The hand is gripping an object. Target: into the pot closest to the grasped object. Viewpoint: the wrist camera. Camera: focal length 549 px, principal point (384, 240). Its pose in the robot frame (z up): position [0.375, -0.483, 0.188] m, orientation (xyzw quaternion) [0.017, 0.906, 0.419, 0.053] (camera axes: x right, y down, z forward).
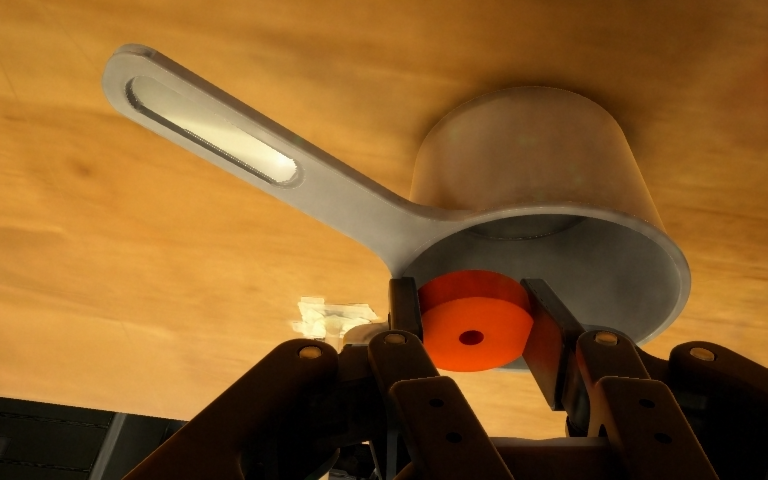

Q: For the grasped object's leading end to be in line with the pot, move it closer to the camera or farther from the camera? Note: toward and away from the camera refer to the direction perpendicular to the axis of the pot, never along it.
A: farther
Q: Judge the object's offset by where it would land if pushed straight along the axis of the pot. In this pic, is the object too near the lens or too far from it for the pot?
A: Too near
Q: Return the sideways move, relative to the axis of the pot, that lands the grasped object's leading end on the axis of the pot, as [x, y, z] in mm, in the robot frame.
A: [-19.1, 1.5, 0.0]
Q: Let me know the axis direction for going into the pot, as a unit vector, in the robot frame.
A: [0.00, 0.00, -1.00]
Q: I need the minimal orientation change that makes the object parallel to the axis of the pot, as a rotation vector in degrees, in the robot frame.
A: [-5, 5, 0]
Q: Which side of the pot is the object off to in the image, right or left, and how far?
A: Left, 19 mm
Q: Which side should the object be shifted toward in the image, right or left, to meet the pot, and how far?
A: Right, 19 mm
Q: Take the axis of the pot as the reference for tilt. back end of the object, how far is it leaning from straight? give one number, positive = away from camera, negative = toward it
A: -4°
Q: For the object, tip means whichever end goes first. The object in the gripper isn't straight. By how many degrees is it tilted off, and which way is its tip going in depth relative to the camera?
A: 4°, tip away from the camera
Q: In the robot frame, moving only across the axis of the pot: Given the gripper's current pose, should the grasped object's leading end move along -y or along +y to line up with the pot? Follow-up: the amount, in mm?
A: 2 mm +y
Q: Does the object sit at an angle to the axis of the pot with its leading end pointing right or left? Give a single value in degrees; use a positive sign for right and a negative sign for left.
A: -6
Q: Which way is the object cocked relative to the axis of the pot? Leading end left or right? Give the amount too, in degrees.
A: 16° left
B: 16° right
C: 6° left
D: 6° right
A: C
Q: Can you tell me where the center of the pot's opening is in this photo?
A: (531, 306)
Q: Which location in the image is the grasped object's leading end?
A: (467, 310)
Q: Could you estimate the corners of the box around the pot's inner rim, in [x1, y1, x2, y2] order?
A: [397, 214, 680, 369]
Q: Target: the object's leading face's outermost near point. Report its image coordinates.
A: (462, 269)
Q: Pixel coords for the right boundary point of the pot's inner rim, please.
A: (678, 300)
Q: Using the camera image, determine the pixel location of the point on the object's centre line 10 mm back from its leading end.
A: (471, 338)
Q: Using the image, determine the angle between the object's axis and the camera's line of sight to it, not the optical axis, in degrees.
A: 52
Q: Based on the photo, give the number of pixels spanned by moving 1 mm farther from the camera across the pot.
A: 1.9
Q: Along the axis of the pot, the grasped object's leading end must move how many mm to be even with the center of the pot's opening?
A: 3 mm
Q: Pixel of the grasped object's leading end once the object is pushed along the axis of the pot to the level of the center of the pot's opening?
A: (467, 301)
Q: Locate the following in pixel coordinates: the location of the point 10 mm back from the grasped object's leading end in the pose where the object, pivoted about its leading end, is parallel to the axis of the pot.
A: (468, 339)
